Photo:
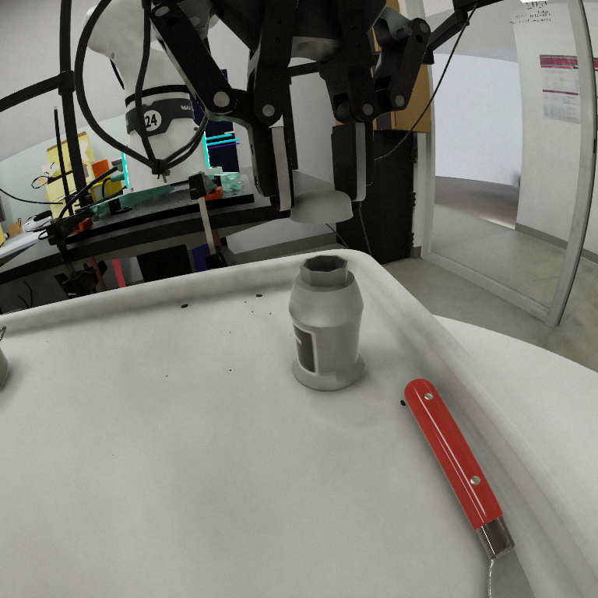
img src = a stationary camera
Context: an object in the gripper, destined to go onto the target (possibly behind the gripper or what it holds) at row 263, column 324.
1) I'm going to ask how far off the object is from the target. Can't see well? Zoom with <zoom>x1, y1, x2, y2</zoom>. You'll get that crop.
<zoom>250, 150, 390, 290</zoom>
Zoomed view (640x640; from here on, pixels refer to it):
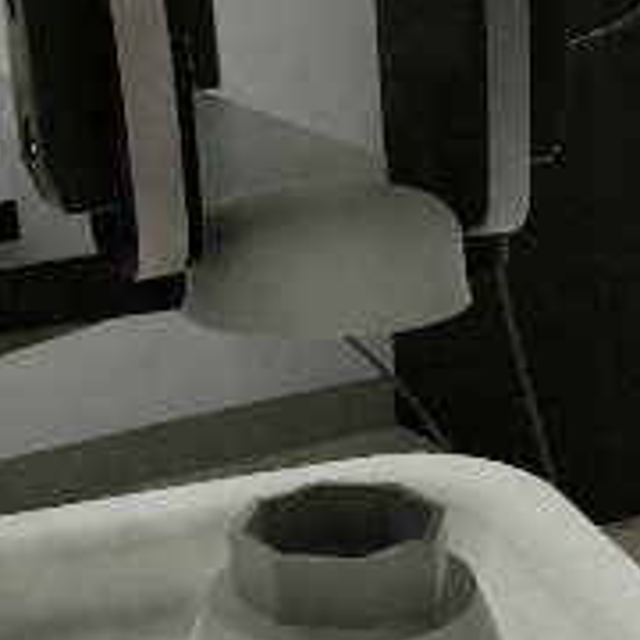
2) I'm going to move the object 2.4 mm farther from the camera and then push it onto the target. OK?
No. That move goes the wrong way. Shift the object 2.4 mm closer to the camera. Then guide it straight on.
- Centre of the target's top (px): [338, 519]
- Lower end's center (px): [326, 299]
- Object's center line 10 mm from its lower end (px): [321, 204]
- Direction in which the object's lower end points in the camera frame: [0.07, 0.87, 0.50]
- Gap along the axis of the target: 23.5 mm
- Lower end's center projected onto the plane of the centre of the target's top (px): [338, 510]
